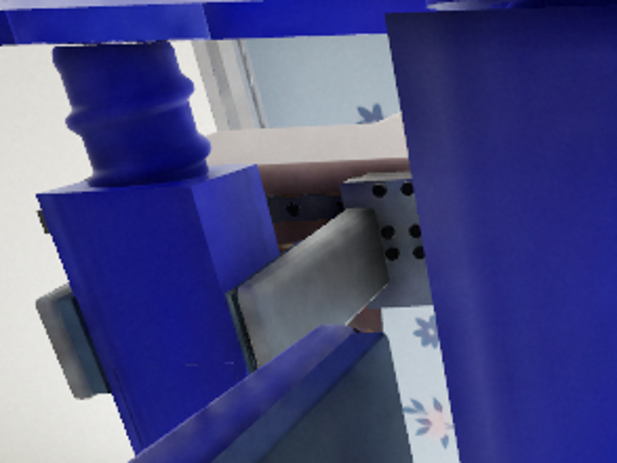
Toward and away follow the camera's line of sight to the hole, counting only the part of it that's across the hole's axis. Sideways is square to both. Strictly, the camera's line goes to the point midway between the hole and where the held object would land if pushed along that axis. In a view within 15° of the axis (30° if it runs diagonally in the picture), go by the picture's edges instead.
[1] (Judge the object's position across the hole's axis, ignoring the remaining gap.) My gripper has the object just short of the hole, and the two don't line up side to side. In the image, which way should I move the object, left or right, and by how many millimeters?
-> Right, 1 mm

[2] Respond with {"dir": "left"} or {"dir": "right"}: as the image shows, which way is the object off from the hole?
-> {"dir": "left"}

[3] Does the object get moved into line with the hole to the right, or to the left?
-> right
